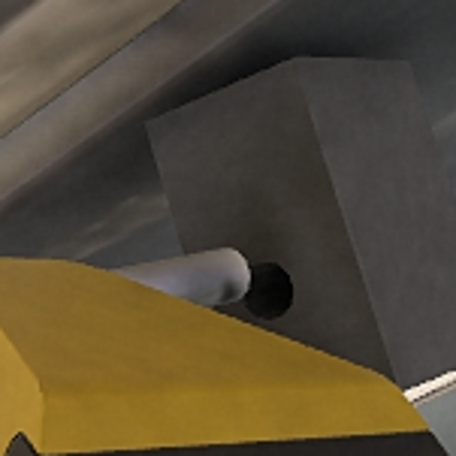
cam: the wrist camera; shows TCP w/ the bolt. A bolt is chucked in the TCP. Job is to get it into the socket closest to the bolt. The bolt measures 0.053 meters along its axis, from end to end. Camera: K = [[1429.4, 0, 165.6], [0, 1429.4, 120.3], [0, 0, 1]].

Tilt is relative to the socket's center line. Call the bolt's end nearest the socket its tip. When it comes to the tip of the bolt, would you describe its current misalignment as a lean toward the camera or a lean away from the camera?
Toward

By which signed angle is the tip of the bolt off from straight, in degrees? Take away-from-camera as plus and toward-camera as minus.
-14°

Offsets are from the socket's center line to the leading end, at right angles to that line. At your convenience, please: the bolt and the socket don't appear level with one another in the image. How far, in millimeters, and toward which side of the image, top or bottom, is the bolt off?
Toward the top, 3 mm
